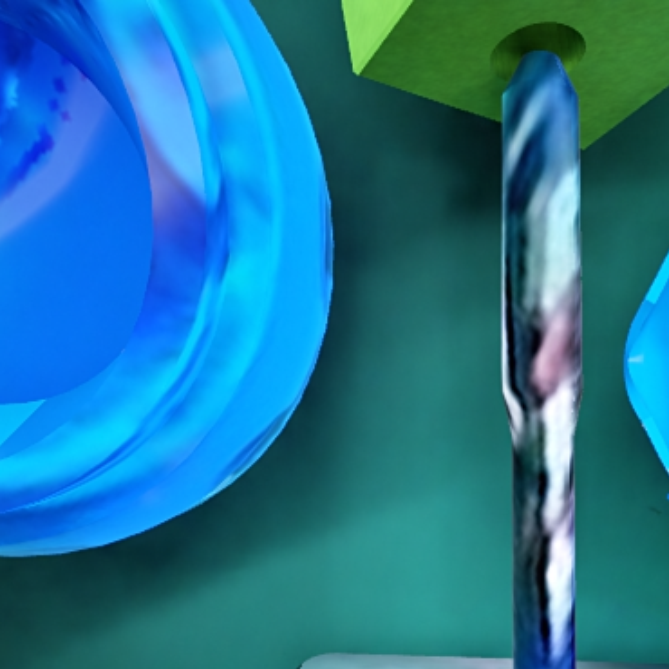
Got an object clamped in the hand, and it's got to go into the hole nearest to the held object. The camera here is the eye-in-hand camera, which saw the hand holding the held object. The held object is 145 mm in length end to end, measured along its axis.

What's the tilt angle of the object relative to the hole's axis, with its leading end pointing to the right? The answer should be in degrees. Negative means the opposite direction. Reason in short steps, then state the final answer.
Leading end at (540, 60)
50 mm back along its center line: (542, 387)
If it were straight, that would be at (589, 382)
The difference has a component of 47.3 px to the left
At about 6.26 px/mm, that's 47.3 / 6.26 = 7.6 mm
Its tail end leans asin(7.6 / 50) = 9° that way, so its leading end points to the right
So: 9
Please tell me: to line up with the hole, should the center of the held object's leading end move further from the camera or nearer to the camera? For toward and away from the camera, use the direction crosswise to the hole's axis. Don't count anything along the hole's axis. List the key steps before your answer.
Leading end at (540, 60), hole at (537, 55)
Gap along the axis ≈ 1.9 mm
Pushed straight in, it lands at (538, 47)
Its miss has a component of 8.2 px nearer to the camera
Scale that way ≈ 4.32 px/mm
Offset = 8.2 / 4.32 = 1.9 mm
So: further
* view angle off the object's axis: 58°
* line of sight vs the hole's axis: 57°
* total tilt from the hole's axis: 9°
